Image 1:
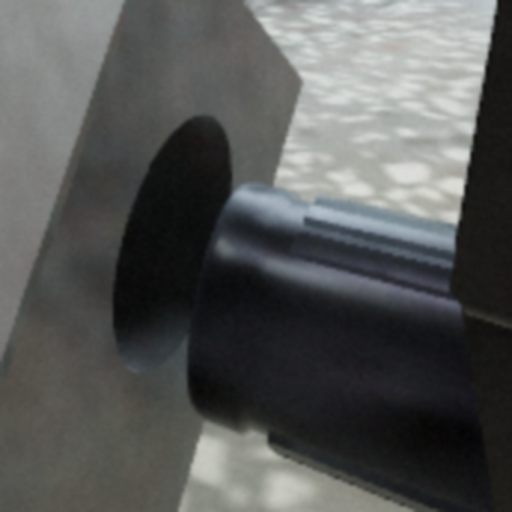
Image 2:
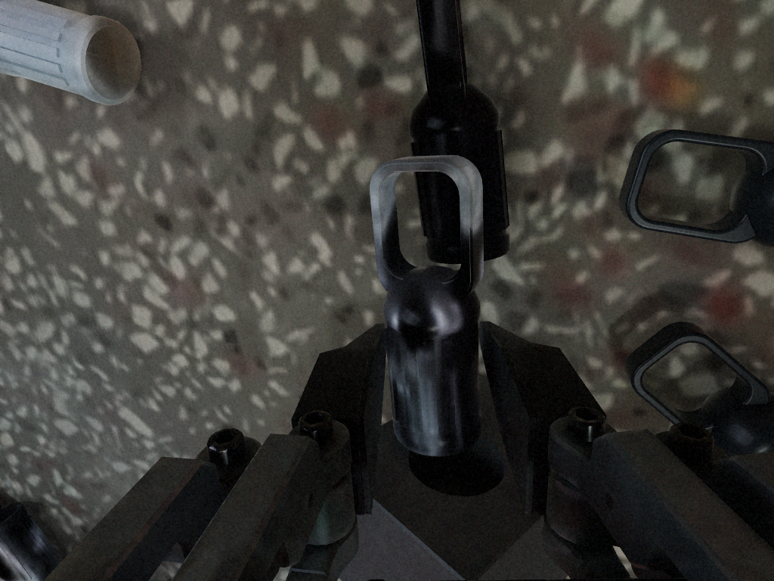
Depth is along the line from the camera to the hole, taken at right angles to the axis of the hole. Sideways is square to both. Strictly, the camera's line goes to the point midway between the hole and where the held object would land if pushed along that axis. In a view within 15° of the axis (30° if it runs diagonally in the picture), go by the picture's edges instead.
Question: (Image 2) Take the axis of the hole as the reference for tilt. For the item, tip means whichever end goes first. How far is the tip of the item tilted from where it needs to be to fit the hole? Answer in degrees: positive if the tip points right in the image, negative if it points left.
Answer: +5°
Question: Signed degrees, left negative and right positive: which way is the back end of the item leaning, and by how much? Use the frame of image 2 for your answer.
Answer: -5°
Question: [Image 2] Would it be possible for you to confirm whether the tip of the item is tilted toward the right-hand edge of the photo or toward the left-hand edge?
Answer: It is tilted toward the right-hand edge.
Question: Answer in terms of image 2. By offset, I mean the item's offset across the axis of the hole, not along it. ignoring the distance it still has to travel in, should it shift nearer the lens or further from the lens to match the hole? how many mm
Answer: nearer the lens, 9.6 mm
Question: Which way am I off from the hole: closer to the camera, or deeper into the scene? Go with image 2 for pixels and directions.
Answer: Deeper into the scene.
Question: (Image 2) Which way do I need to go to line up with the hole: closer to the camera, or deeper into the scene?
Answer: Closer to the camera.
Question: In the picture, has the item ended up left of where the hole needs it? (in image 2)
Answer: Yes
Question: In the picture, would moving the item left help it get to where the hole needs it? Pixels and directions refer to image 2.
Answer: No
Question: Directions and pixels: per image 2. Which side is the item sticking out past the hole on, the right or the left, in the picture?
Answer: left
